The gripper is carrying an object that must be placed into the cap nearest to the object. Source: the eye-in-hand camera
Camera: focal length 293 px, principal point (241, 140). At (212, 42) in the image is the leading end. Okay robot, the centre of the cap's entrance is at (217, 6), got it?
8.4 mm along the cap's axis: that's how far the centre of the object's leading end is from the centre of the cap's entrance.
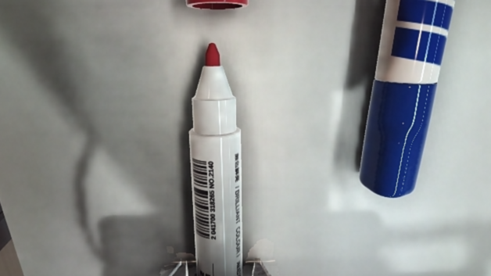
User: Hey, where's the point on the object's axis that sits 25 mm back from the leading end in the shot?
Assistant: (215, 134)
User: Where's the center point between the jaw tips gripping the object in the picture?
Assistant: (221, 273)
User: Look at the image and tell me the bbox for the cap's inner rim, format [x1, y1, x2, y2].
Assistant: [192, 2, 242, 9]
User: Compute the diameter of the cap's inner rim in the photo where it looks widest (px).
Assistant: 50
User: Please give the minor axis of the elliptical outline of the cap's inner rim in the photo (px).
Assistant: 6
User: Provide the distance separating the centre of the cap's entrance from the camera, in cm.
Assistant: 7.9 cm
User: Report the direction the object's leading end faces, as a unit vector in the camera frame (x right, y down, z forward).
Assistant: [-0.01, -0.96, -0.27]
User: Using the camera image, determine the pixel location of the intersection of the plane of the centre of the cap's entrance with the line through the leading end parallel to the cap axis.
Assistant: (210, 7)
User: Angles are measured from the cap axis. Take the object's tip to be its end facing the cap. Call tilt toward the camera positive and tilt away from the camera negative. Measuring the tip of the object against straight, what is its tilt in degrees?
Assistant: -2.7°
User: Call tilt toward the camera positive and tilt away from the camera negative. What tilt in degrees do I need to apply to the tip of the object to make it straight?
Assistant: +2.7°
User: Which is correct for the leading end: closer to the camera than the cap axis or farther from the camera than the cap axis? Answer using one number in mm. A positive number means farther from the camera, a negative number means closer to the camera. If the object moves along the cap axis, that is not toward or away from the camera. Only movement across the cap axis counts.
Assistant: 3.4
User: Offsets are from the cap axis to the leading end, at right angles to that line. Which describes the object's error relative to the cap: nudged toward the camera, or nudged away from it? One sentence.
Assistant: It's nudged away from the camera.
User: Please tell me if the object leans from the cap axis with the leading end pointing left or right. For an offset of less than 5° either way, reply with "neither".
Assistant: neither
